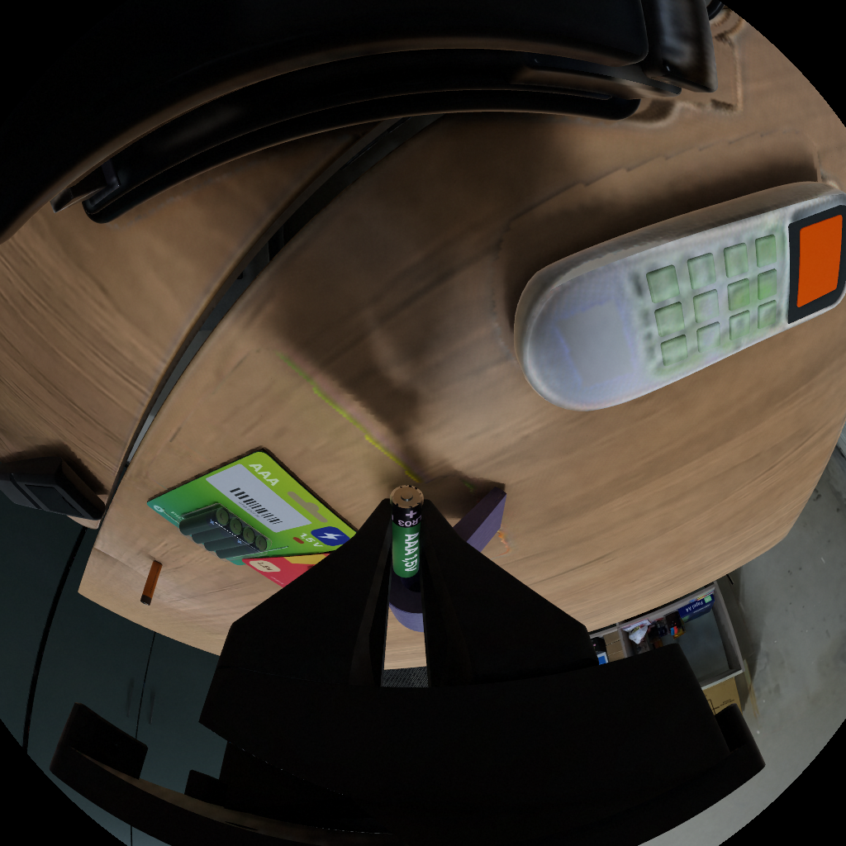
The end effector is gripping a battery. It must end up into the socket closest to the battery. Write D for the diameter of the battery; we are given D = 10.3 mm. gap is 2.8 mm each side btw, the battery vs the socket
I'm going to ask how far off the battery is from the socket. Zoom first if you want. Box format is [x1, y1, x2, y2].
[350, 510, 480, 640]
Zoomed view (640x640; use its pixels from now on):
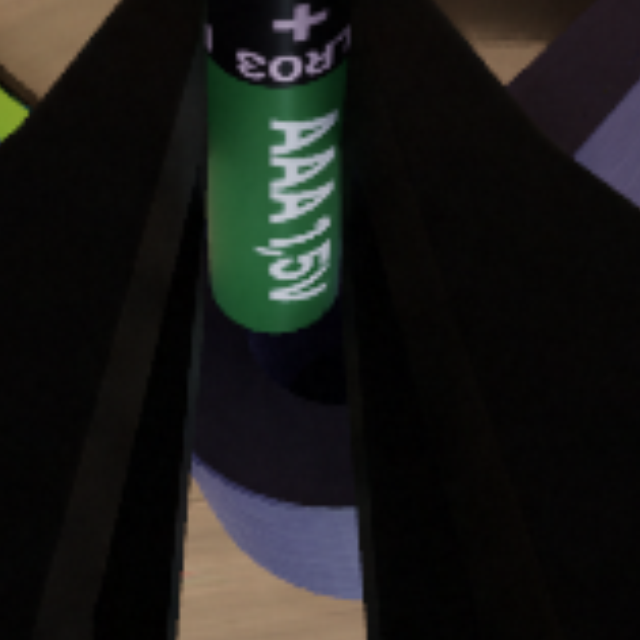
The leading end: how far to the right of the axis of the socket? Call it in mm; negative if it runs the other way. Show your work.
Leading end at [274, 281], socket at [342, 315]
Gap along the axis ≈ 3.8 mm
Pushed straight in, it lands at [280, 299]
Its miss has a component of 56.0 px left
Scale that way ≈ 12.21 px/mm
Offset = 56.0 / 12.21 = 4.6 mm
Answer: -4.6
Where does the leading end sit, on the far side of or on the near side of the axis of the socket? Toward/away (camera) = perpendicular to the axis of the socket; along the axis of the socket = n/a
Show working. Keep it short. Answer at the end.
Leading end at [274, 281], socket at [342, 315]
Gap along the axis ≈ 3.8 mm
Pushed straight in, it lands at [280, 299]
Its miss has a component of 31.1 px to the far side
Scale that way ≈ 10.92 px/mm
Offset = 31.1 / 10.92 = 2.8 mm
Answer: far side
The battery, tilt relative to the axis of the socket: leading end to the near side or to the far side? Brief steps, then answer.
Leading end at [274, 281]
30 mm back along its center line: [276, 63]
If it were straight, that would be at [221, 107]
The difference has a component of 32.3 px to the far side
At about 12.69 px/mm, that's 32.3 / 12.69 = 2.5 mm
Its tail end leans asin(2.5 / 30) = 5° that way, so its leading end points to the near side
Answer: near side
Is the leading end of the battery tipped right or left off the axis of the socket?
left
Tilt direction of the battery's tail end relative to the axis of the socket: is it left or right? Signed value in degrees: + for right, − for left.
8
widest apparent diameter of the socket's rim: 196 px
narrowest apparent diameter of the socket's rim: 174 px
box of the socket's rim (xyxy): [245, 229, 439, 403]
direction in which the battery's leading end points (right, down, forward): [-0.04, 0.80, 0.60]
